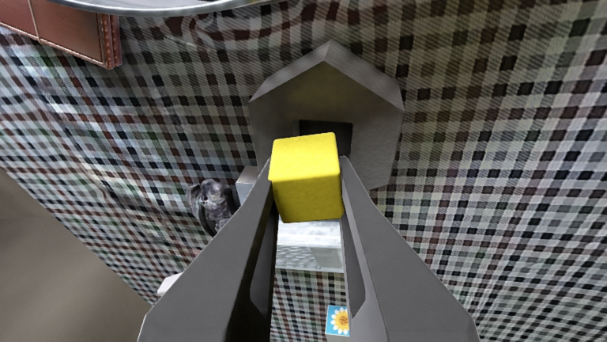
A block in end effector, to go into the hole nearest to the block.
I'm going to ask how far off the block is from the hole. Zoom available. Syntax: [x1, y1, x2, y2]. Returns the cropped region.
[220, 80, 380, 240]
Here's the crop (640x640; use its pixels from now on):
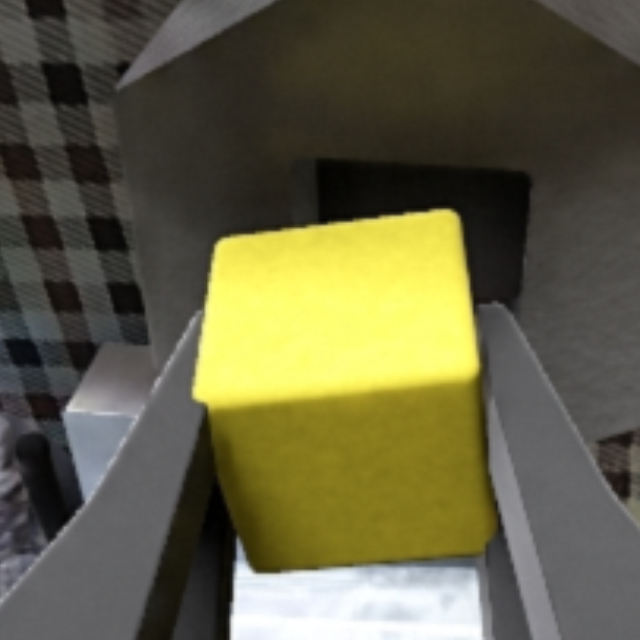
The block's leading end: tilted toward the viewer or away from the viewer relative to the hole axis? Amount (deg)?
Toward, 1 deg
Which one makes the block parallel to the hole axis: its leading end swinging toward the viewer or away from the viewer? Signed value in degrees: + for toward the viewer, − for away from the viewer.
-1
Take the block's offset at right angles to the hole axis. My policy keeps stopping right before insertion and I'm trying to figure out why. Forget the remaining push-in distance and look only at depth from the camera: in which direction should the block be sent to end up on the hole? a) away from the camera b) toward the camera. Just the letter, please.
a
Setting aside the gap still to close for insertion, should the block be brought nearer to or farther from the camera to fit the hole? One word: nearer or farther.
farther
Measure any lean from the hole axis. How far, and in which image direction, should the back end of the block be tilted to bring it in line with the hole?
9° to the left
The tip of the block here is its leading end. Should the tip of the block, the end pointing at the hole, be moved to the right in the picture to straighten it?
Yes
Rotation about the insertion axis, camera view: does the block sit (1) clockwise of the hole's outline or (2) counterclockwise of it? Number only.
2
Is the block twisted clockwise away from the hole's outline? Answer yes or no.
No
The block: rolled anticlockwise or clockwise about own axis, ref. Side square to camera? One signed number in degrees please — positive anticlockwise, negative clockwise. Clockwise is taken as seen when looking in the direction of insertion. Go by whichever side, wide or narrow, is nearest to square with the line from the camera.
9
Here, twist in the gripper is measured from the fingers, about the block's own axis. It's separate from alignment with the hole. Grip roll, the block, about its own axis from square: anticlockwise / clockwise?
Anticlockwise
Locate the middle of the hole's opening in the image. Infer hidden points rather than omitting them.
[407, 266]
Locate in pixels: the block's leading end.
[353, 314]
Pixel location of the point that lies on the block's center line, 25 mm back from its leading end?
[351, 470]
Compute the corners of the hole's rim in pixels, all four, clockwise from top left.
[288, 155], [534, 171], [515, 366], [299, 347]
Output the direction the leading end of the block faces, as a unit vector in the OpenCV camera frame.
[0.02, -0.66, 0.75]
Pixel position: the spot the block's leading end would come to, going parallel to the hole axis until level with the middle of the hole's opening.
[376, 232]
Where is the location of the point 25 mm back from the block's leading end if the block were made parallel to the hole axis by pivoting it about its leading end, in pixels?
[312, 459]
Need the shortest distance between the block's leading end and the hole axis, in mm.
6 mm
